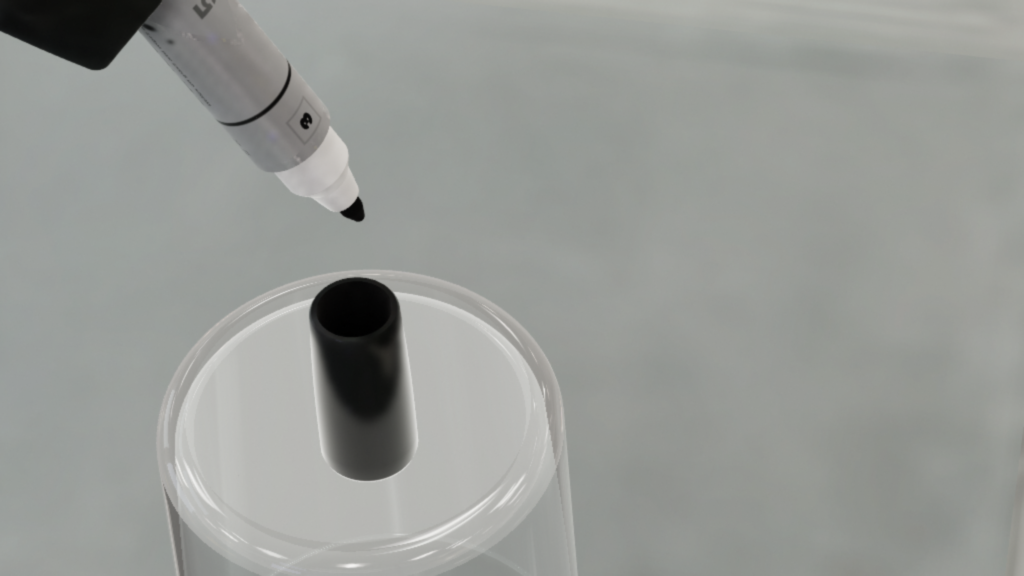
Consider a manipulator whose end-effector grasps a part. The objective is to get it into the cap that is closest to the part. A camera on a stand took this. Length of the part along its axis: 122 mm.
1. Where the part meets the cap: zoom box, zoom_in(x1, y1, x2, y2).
zoom_in(200, 60, 530, 390)
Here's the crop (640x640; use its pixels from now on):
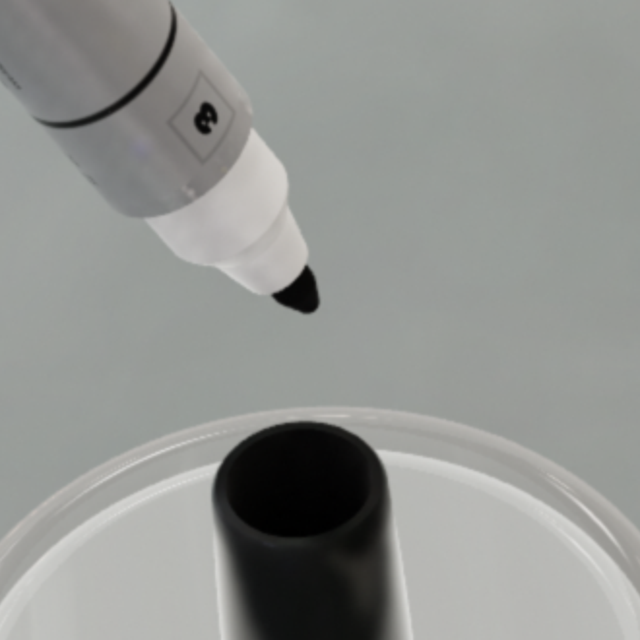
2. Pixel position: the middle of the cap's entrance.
(299, 483)
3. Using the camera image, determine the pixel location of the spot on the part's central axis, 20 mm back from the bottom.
(199, 175)
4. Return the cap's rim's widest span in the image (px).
147
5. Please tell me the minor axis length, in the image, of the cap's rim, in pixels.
108
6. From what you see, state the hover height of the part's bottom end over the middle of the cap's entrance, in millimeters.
14
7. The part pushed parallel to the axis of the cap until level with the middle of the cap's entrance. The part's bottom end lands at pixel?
(324, 412)
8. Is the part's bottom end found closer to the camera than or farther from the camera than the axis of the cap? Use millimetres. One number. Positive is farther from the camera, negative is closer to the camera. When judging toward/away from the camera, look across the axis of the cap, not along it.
8
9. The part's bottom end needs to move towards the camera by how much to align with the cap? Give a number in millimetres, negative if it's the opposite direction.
8
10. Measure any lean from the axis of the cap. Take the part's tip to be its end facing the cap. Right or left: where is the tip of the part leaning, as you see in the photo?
right
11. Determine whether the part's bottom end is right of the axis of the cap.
Yes
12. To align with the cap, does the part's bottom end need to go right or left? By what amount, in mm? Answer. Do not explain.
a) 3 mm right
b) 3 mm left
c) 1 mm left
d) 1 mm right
b
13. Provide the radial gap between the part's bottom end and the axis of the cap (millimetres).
9
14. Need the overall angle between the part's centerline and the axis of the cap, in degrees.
26
